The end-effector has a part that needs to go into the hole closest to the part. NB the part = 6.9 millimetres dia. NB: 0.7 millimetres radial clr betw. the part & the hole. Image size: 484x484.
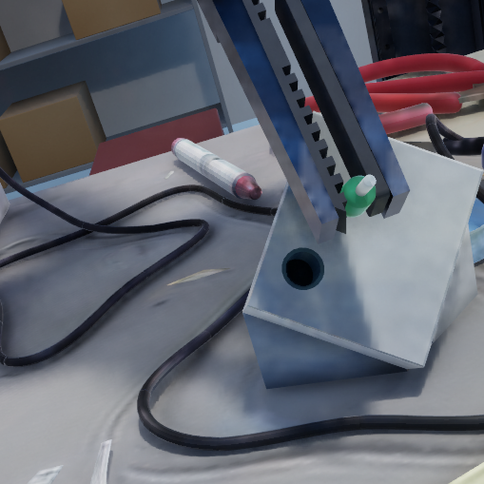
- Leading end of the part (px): [351, 201]
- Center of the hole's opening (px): [303, 268]
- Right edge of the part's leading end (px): [367, 201]
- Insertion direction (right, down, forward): [-0.05, 0.12, 0.99]
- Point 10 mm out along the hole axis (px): [310, 261]
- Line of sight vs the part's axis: 18°
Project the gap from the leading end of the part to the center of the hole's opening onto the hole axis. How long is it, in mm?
Unclear when looking along the axis: about 12 to 31 mm. A side view would settle it.
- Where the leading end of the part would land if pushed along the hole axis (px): [326, 228]
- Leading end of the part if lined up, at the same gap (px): [323, 247]
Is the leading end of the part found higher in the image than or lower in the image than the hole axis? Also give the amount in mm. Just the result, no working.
Higher, 9.8 mm
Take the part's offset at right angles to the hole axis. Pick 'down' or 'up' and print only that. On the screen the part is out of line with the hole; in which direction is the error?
up
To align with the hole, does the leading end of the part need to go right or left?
Left
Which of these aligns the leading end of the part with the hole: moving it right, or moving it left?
Left
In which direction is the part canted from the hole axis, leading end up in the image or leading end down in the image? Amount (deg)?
Up, 1°
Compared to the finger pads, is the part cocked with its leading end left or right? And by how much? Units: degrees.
Left, 2°
